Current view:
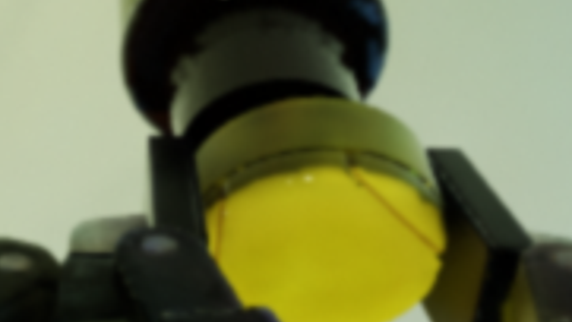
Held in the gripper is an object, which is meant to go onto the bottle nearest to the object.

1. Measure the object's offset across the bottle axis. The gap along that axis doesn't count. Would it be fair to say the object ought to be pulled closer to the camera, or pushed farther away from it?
pulled
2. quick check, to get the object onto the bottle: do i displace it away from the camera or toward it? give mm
toward the camera, 2.6 mm
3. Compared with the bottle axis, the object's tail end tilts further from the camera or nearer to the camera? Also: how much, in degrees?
1° nearer
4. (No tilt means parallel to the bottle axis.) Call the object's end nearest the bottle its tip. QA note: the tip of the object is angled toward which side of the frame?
Right
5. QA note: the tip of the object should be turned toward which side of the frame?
Left
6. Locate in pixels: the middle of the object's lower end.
x=304, y=189
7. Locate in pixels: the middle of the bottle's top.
x=272, y=153
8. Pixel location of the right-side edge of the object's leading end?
x=429, y=169
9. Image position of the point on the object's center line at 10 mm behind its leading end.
x=311, y=234
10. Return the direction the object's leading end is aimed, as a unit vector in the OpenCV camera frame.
[0.05, -0.72, 0.69]
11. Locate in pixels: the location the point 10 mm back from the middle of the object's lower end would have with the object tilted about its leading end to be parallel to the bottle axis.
x=314, y=234
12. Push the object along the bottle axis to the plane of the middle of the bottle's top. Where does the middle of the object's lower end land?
x=298, y=158
